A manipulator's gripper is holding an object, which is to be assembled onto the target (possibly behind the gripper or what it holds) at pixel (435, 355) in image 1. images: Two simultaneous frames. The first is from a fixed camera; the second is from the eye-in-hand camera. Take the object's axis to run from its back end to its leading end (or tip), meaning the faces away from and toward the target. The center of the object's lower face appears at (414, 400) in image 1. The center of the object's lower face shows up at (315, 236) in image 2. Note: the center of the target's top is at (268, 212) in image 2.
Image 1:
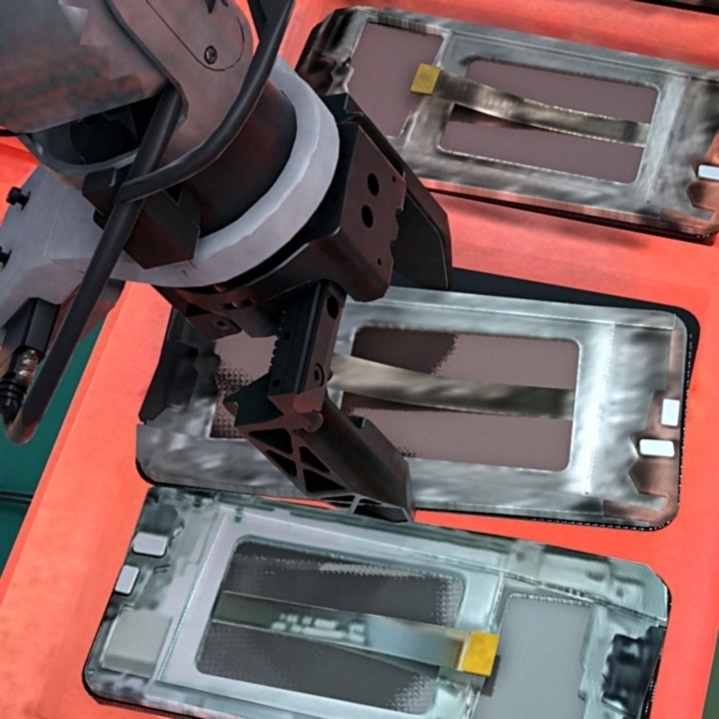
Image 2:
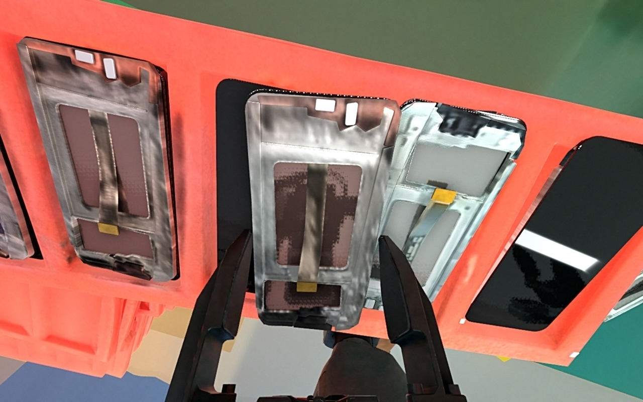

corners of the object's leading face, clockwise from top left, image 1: (180, 276), (694, 317), (676, 538), (129, 484)
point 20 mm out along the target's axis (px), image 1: (433, 317)
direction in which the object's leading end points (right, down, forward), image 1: [0.09, 0.53, 0.84]
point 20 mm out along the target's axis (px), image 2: (261, 227)
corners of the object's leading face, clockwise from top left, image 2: (243, 86), (405, 99), (357, 324), (258, 322)
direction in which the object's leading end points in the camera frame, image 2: [-0.03, -0.45, 0.89]
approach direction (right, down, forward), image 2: [0.04, -0.42, 0.90]
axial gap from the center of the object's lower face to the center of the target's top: 23 mm
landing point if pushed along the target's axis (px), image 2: (317, 217)
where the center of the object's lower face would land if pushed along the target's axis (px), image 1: (417, 444)
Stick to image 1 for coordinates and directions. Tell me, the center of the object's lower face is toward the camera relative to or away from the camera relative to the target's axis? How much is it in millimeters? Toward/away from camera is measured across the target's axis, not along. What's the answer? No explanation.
toward, 33 mm
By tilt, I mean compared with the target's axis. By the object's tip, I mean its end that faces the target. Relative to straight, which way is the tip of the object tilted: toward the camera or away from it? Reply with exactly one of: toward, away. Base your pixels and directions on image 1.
away
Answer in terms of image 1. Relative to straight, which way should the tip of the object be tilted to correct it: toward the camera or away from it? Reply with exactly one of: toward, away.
toward
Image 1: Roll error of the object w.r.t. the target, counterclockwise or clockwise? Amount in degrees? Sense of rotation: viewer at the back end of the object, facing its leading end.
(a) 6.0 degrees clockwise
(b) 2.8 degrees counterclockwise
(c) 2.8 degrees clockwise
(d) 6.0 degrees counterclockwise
d
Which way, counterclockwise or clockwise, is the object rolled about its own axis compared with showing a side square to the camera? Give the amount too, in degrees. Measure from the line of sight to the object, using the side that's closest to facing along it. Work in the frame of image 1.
clockwise, 14.6 degrees
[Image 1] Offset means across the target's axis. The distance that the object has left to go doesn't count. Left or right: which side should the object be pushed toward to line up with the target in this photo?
right
